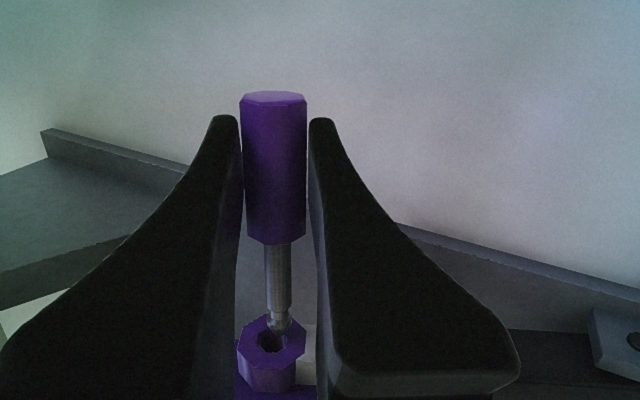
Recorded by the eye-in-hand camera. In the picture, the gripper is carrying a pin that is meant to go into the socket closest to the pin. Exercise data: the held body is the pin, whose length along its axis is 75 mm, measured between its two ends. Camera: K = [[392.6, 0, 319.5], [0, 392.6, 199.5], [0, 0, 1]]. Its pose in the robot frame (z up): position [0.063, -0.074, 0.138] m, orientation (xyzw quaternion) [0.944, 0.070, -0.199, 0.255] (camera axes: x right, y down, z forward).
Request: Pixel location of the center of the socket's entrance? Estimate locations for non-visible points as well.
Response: [273, 340]
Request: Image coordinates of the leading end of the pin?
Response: [279, 331]
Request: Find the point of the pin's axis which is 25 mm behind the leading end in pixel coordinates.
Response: [277, 268]
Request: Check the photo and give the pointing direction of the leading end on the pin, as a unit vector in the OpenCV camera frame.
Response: [-0.03, 0.90, 0.43]
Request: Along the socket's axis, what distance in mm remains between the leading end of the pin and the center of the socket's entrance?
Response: 3.5 mm
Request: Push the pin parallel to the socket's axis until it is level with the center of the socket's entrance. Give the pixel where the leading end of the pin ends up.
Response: [279, 339]
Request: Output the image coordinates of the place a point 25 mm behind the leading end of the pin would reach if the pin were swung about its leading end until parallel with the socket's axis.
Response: [278, 271]
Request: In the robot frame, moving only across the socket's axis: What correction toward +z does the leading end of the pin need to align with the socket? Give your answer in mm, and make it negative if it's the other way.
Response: 1.3
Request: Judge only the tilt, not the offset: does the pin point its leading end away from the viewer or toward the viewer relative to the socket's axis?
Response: toward
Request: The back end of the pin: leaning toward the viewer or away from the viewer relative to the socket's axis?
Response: away
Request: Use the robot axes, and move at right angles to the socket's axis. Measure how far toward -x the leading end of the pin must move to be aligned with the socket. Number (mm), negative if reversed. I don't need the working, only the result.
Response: 1.8
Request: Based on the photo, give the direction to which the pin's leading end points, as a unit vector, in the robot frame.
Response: [0.04, -1.00, 0.08]
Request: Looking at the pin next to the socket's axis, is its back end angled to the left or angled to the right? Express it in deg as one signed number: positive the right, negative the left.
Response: 0
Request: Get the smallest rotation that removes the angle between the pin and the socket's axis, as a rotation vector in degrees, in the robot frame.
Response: [3, 0, -2]
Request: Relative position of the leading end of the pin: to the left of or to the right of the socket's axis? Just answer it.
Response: right
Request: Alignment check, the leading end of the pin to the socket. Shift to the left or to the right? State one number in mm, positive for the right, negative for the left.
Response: -2.2
